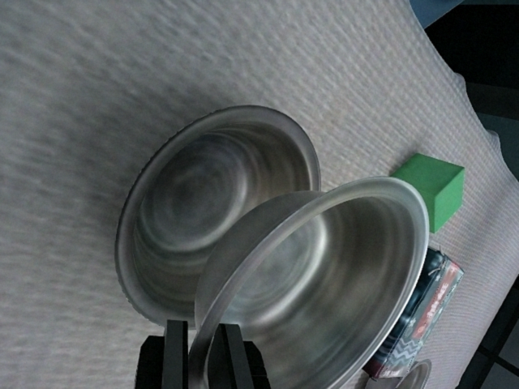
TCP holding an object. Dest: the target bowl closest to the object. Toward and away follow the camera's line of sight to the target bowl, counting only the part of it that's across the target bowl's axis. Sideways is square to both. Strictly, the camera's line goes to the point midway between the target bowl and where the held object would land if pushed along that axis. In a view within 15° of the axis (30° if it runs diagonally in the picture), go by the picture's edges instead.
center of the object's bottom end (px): (266, 262)
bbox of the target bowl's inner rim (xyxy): [131, 119, 312, 318]
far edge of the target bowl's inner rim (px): (286, 264)
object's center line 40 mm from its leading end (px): (319, 313)
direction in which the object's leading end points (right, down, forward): [-0.56, -0.42, 0.71]
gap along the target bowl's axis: 28.7 mm
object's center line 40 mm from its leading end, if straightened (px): (323, 307)
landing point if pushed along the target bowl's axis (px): (234, 238)
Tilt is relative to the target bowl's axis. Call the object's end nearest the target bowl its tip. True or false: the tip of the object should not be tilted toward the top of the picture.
True
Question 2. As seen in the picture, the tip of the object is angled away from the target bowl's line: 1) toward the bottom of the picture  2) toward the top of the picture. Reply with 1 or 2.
2
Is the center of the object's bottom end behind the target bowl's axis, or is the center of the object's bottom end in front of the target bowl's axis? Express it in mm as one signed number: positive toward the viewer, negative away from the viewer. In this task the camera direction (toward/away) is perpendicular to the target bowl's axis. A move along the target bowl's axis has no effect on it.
-5.1
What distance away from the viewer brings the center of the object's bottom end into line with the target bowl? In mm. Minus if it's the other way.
-5.1
